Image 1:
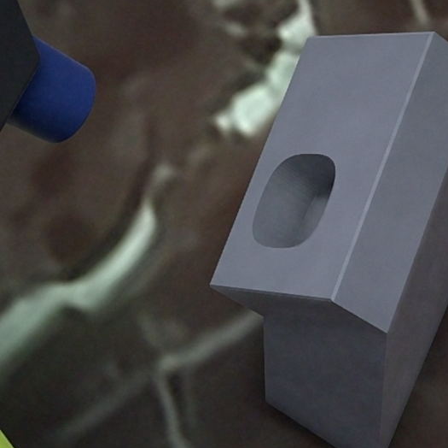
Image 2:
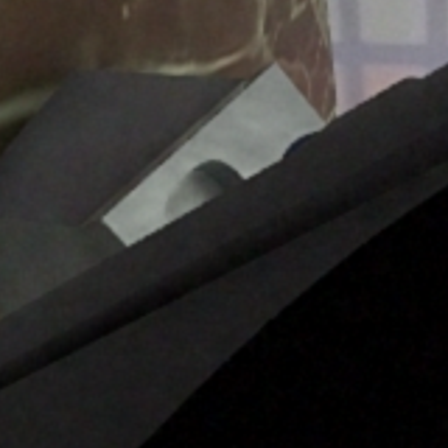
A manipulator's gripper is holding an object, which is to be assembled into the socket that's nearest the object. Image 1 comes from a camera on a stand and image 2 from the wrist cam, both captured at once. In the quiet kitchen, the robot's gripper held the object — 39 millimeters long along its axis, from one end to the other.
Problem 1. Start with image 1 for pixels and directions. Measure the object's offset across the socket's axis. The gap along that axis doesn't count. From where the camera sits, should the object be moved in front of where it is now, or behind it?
in front
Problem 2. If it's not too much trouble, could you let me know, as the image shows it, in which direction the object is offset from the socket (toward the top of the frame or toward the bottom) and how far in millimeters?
Toward the bottom of the frame, 7.3 mm
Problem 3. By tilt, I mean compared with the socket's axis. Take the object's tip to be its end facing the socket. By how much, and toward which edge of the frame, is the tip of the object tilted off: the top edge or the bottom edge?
3° toward the top edge
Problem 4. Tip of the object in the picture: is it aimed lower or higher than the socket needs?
higher
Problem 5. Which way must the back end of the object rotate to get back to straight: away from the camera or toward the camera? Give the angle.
Away from the camera, 6°
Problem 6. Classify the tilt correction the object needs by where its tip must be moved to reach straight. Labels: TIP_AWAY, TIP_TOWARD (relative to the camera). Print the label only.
TIP_TOWARD
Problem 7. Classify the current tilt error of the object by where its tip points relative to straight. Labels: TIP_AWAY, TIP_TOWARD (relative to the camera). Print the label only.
TIP_AWAY
